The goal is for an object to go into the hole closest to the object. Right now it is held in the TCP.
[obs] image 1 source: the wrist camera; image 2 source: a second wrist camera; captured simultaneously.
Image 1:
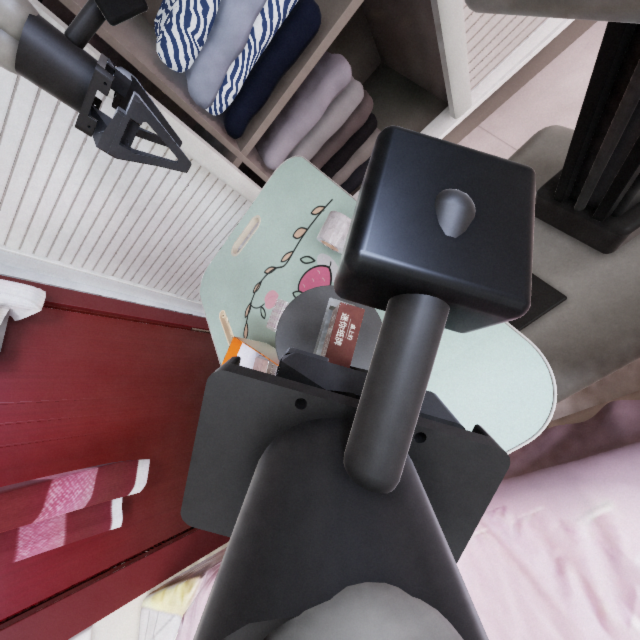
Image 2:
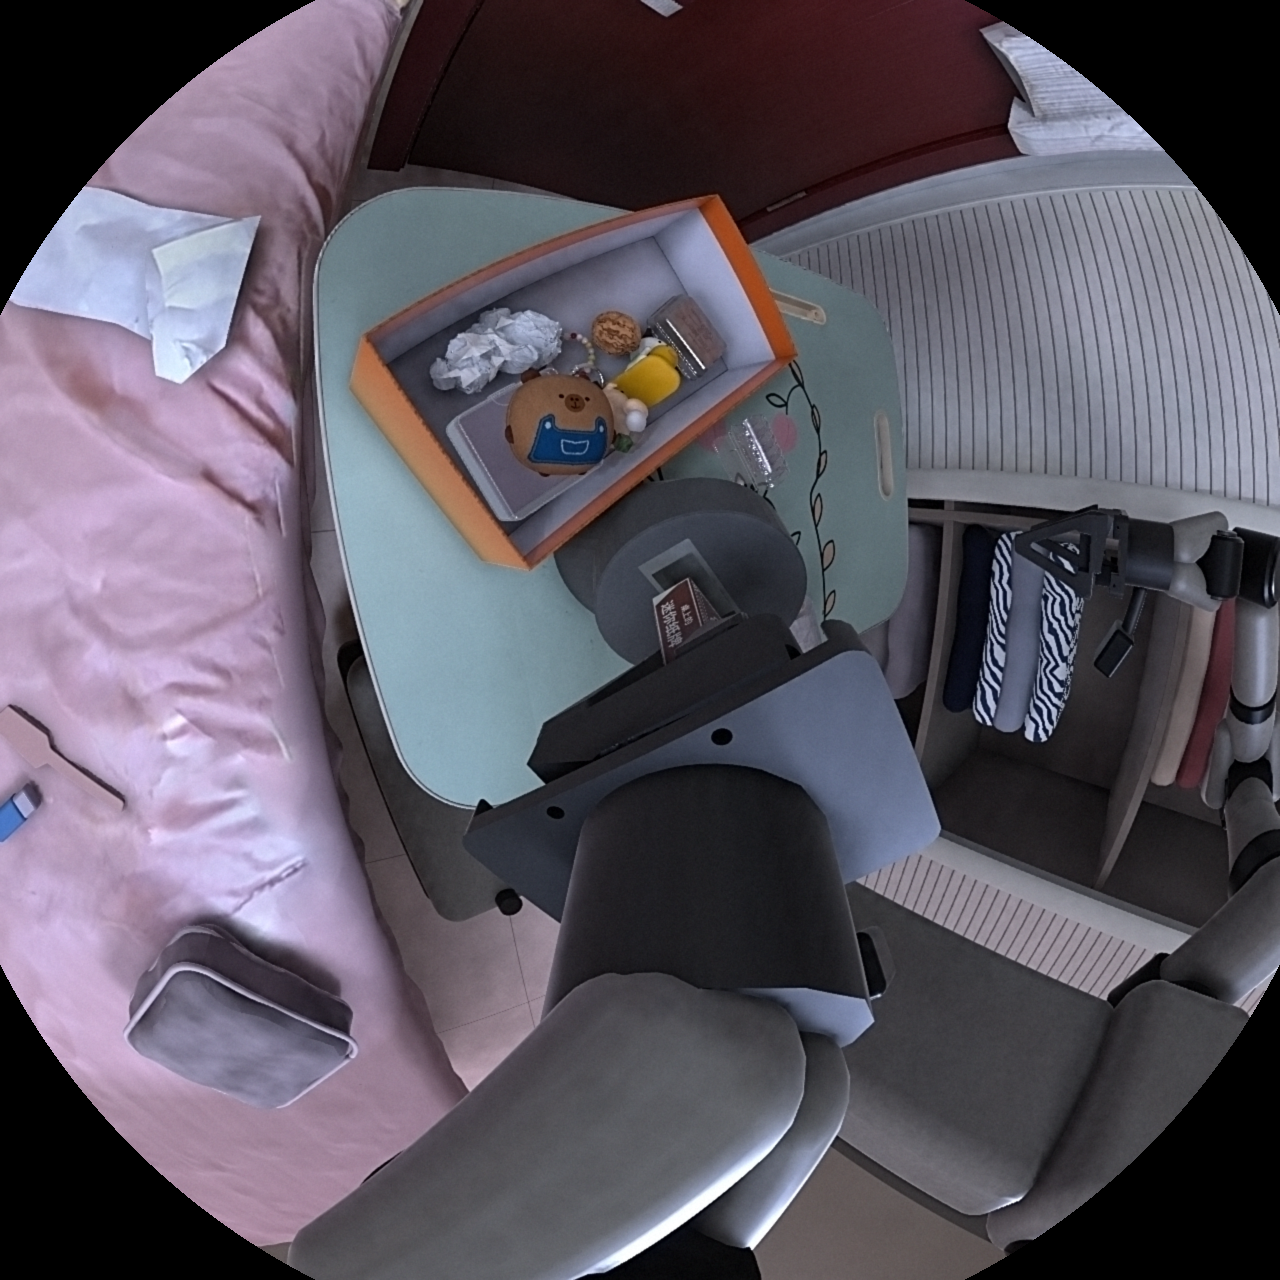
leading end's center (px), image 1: (334, 346)
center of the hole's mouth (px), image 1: (331, 339)
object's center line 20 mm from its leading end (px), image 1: (337, 346)
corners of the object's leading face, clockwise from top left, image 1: (333, 309), (353, 315), (335, 383), (314, 377)
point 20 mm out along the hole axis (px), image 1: (335, 338)
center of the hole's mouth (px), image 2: (704, 605)
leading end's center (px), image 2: (705, 629)
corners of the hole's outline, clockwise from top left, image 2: (651, 574), (691, 551), (749, 631), (713, 649)
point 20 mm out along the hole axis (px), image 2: (711, 633)
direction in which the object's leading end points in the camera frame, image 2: [-0.10, -0.68, 0.72]
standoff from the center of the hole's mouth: 22.9 mm
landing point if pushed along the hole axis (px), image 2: (696, 597)
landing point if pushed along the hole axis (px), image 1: (330, 346)
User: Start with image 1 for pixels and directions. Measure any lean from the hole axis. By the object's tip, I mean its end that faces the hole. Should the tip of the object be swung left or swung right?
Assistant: It should be swung left.
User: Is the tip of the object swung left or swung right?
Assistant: It's swung right.
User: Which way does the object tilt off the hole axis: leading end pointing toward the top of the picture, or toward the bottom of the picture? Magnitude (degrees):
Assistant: 1° up
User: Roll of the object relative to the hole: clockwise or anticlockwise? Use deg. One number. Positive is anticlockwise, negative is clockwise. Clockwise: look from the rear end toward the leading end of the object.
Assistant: +1
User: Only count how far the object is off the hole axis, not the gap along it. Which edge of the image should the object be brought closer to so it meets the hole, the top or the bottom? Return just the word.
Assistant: top
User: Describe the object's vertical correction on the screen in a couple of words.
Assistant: Move it up
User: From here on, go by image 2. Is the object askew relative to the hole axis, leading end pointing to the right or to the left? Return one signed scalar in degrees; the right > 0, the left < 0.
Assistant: -1
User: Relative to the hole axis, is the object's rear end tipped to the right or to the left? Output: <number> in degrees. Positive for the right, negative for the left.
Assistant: +1
